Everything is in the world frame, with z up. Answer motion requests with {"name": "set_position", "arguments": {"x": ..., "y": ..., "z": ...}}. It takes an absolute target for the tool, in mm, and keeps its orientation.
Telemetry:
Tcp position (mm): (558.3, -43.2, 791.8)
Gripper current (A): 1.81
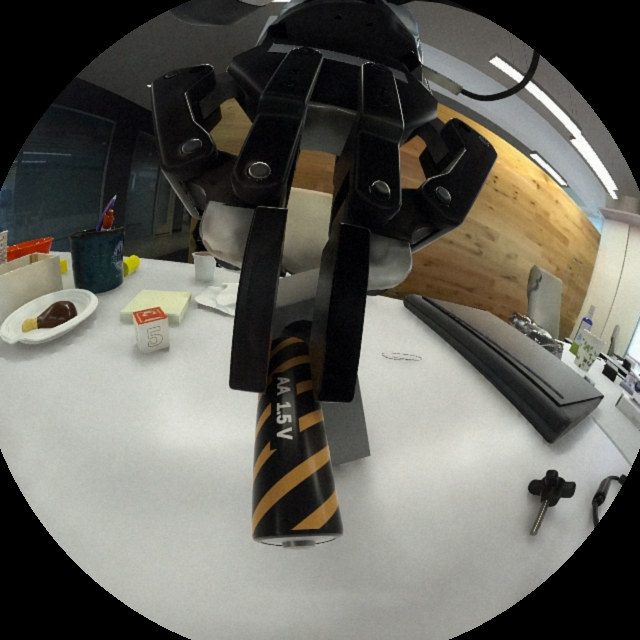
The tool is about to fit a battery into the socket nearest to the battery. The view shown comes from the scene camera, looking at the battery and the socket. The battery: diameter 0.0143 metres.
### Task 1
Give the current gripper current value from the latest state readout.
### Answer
1.81 A
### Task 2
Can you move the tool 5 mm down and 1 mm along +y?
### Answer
{"name": "set_position", "arguments": {"x": 558.3, "y": -42.2, "z": 786.8}}
